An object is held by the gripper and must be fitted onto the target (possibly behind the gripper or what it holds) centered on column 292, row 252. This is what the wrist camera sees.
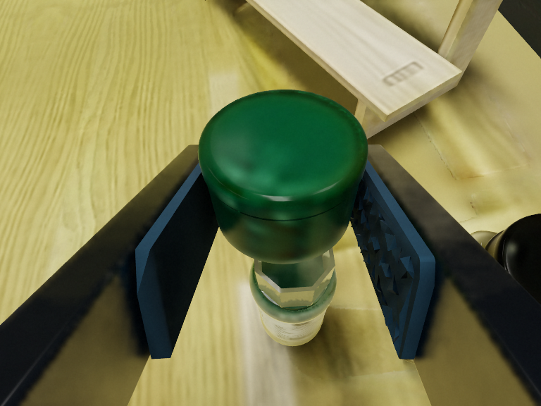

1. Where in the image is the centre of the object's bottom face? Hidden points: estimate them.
(282, 204)
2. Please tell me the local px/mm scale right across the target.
2.9
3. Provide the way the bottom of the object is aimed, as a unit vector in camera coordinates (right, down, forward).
[0.04, 0.61, 0.79]
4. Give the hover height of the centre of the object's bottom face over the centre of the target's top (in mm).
33 mm
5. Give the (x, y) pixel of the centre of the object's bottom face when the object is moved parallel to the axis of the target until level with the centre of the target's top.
(284, 252)
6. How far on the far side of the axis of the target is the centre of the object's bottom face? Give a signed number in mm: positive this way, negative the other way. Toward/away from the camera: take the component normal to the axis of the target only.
0
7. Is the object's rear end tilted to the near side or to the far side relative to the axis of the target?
Far side
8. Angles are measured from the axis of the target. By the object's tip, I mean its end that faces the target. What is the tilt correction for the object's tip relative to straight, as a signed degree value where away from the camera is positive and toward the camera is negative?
+8°
